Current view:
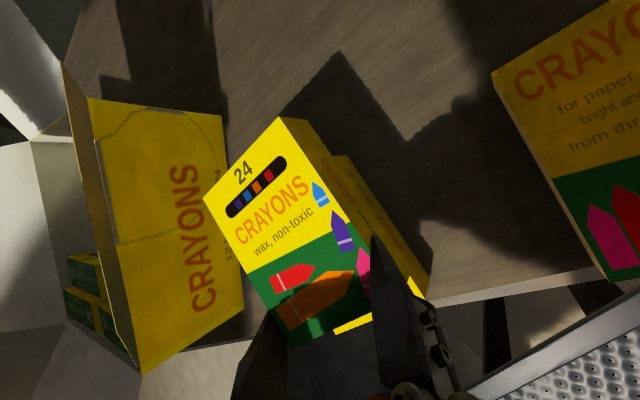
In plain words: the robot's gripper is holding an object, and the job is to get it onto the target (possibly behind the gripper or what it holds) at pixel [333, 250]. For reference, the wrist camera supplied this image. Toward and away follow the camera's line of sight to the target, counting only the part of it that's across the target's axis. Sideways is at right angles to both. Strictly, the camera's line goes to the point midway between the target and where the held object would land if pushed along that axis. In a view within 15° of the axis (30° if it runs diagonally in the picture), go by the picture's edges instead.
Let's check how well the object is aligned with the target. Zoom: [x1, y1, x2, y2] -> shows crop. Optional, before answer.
[200, 0, 580, 380]
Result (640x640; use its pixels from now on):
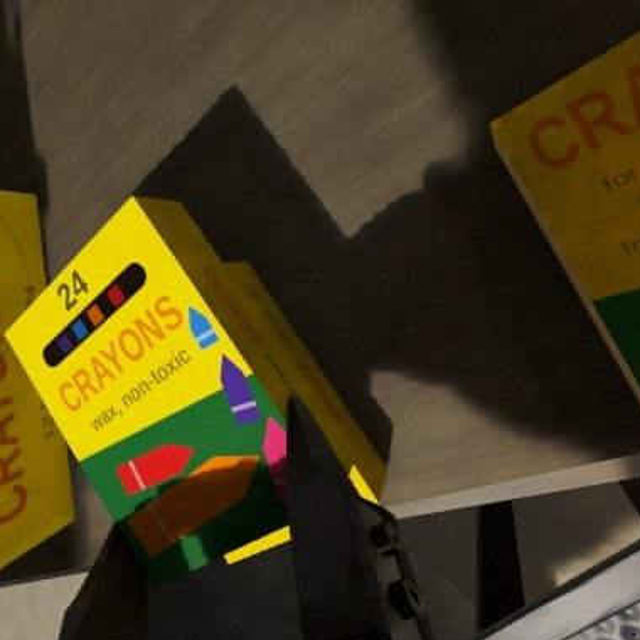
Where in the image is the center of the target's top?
[224, 421]
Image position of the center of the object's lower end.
[186, 377]
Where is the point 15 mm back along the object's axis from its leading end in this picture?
[164, 387]
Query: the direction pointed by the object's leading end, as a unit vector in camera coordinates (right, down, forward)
[0.45, -0.13, 0.89]
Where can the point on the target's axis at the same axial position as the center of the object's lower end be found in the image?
[200, 436]
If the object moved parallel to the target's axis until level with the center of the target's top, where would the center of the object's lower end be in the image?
[212, 367]
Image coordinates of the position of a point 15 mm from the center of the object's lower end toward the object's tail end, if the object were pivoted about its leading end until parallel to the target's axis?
[160, 388]
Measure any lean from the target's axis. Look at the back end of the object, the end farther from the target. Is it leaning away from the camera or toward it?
Toward it
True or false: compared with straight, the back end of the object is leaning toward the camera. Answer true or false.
true
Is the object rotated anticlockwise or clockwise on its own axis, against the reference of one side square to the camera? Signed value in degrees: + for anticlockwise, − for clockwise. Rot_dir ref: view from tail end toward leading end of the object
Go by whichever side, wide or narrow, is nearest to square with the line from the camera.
11
